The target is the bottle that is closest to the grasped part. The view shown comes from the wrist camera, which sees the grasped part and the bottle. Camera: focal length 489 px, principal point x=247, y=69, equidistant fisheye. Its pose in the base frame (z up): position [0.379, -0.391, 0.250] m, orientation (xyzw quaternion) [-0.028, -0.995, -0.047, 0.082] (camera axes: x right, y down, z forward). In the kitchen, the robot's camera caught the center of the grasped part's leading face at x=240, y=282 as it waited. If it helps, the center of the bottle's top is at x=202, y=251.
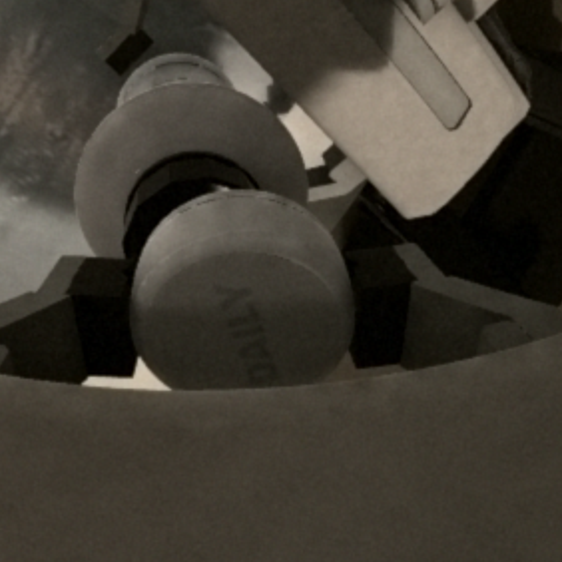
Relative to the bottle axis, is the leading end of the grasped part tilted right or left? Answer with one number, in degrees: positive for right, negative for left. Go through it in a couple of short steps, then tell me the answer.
Leading end at x=240, y=282
10 mm back along its center line: x=242, y=309
If it were straight, that would be at x=249, y=308
The difference has a component of 6.9 px left
At about 5.58 px/mm, that's 6.9 / 5.58 = 1.2 mm
Its rear end leans asin(1.2 / 10) = 7° that way, so its leading end points right
Answer: +7
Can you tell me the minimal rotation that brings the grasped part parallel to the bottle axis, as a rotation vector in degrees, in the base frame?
[0, -7, 0]
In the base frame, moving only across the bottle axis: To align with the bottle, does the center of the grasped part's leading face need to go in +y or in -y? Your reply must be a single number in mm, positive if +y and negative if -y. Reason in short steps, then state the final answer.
Move right ≈ -6.1 mm, along [-0.99, -0.15, 0.00]
Move away from the camera ≈ -3.2 mm, along [-0.15, 0.99, 0.00]
y: -6.1 × -0.15 + -3.2 × 0.99 = -2.3 mm
Answer: -2.3
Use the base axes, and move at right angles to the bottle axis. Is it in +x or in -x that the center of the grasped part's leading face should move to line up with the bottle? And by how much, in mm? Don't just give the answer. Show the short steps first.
Move right ≈ -6.1 mm, along [-0.99, -0.15, 0.00]
Move away from the camera ≈ -3.2 mm, along [-0.15, 0.99, 0.00]
x: -6.1 × -0.99 + -3.2 × -0.15 = 6.5 mm
Answer: 6.5 mm +x
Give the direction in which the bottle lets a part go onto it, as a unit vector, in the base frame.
[0.00, 0.00, -1.00]
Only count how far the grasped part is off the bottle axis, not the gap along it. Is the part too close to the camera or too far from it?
Too far
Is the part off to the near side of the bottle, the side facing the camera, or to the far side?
far
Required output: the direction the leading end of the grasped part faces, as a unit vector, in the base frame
[-0.13, 0.01, -0.99]
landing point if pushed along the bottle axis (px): x=232, y=257
